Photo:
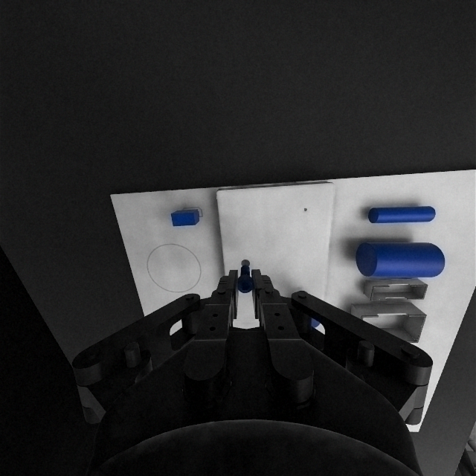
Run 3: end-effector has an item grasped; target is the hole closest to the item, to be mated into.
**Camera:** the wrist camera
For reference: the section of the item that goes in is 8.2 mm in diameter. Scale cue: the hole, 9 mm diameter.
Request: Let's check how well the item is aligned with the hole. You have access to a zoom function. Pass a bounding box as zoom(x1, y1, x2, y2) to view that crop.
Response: zoom(200, 220, 300, 320)
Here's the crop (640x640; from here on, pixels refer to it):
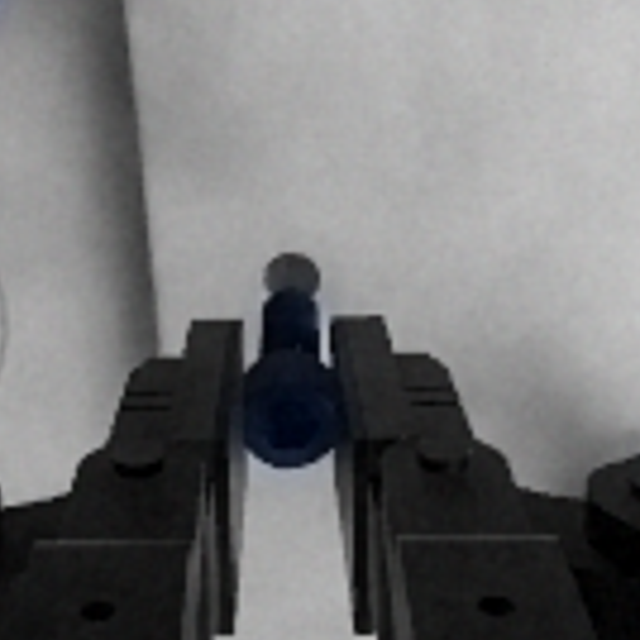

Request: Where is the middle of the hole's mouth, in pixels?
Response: x=291, y=279

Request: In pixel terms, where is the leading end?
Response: x=290, y=312

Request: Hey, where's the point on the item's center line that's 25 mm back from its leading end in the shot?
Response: x=288, y=413

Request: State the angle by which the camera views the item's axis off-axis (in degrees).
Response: 30°

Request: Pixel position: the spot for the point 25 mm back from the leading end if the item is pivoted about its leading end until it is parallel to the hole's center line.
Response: x=288, y=407

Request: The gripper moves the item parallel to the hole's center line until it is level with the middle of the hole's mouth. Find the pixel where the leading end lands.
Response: x=291, y=254

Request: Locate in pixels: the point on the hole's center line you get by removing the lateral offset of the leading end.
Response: x=289, y=338

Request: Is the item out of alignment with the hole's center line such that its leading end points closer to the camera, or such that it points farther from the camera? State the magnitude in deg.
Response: Closer, 2°

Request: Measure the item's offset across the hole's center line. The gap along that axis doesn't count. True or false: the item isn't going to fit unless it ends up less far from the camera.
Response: False

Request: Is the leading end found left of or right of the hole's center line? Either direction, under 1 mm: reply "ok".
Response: ok
